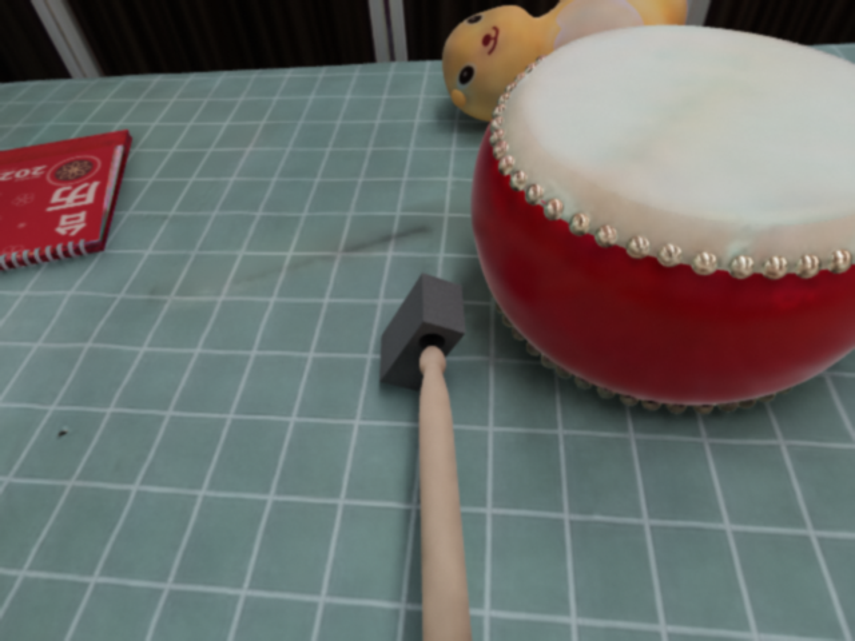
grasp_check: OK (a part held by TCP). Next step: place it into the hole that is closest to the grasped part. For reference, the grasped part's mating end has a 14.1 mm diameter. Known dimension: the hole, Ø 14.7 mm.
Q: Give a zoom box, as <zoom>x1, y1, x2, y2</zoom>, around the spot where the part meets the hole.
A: <zoom>360, 280, 520, 440</zoom>
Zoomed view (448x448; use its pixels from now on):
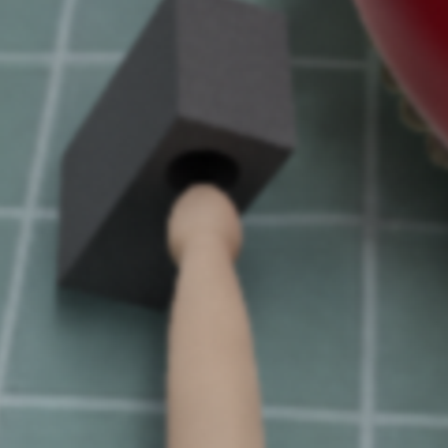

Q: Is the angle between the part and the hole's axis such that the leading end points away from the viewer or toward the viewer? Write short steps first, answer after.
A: If it were straight, the part would be seen about 53° from end-on
It's seen about 37° from end-on
Its back end leans 53 - 37 = 16° toward the viewer, so its leading end points away from the viewer
So: away

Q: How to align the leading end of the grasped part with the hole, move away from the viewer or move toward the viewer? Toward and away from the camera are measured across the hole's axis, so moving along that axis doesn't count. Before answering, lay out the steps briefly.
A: Leading end at (202, 197), hole at (202, 173)
Gap along the axis ≈ 2.2 mm
Pushed straight in, it lands at (202, 188)
Its miss has a component of 15.4 px away from the viewer
Scale that way ≈ 3.15 px/mm
Offset = 15.4 / 3.15 = 4.9 mm
So: toward

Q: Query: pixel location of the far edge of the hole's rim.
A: (203, 196)

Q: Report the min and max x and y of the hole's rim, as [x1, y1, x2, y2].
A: [165, 149, 239, 196]

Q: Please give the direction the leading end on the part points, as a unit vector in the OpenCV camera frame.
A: [-0.03, -0.55, 0.83]

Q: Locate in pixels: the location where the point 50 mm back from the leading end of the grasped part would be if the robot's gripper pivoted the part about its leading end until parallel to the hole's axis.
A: (210, 424)

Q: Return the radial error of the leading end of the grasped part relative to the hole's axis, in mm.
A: 4.9 mm
